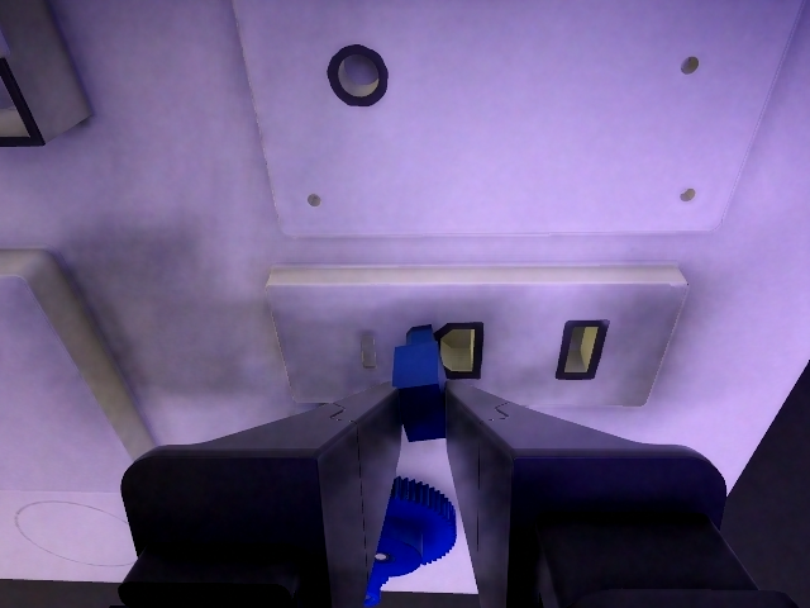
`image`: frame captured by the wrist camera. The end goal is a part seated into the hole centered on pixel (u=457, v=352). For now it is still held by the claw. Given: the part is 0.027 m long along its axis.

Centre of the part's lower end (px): (423, 346)
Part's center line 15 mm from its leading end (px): (423, 382)
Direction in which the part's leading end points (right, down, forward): [0.03, -0.59, 0.80]
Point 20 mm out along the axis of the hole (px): (459, 402)
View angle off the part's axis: 41 degrees
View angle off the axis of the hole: 43 degrees
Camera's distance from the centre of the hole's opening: 16.1 cm
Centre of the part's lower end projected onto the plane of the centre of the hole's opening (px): (423, 344)
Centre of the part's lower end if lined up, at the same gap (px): (457, 354)

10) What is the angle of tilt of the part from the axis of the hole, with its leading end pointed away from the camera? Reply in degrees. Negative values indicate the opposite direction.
2

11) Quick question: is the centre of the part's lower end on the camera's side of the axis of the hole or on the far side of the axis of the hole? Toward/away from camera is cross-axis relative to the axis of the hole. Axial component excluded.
Camera's side

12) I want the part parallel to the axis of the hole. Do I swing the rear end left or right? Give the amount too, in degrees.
1 degree left

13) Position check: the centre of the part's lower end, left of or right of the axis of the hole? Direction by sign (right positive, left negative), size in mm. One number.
-10.2
